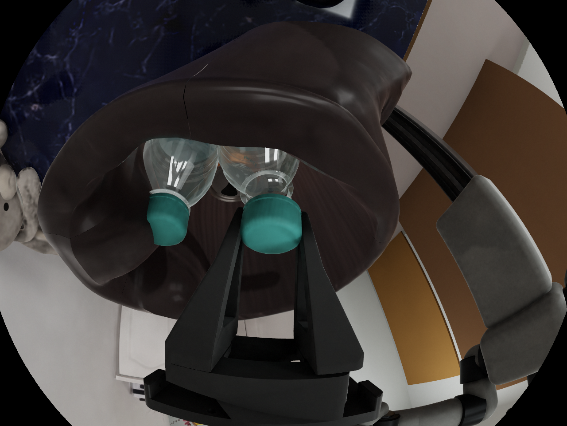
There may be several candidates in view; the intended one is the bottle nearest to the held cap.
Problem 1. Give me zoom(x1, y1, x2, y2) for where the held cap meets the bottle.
zoom(210, 140, 330, 260)
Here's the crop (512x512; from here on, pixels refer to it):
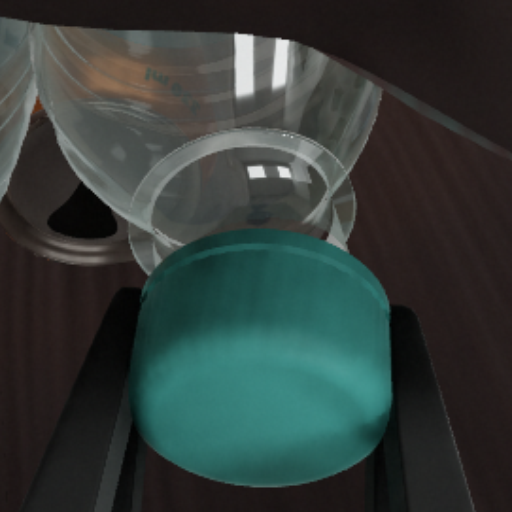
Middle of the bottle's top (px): [243, 226]
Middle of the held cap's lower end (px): [264, 317]
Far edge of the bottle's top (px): [259, 301]
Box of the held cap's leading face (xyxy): [140, 226, 389, 390]
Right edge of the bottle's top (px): [357, 203]
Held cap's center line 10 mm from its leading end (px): [260, 381]
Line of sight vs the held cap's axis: 50 degrees
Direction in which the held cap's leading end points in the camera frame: [0.01, -0.76, 0.65]
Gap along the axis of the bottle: 17.1 mm
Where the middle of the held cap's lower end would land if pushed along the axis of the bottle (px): [245, 224]
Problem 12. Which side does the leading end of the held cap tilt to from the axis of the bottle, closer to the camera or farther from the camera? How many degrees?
2 degrees farther
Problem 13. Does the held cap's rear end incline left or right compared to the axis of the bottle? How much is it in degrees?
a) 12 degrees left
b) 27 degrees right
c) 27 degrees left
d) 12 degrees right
a
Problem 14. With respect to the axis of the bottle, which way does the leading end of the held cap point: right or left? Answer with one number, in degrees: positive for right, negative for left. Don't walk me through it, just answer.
12
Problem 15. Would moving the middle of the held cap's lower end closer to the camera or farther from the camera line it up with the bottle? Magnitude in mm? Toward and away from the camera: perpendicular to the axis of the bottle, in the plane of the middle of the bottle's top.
0.4 mm farther
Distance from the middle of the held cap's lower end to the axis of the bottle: 0.4 mm
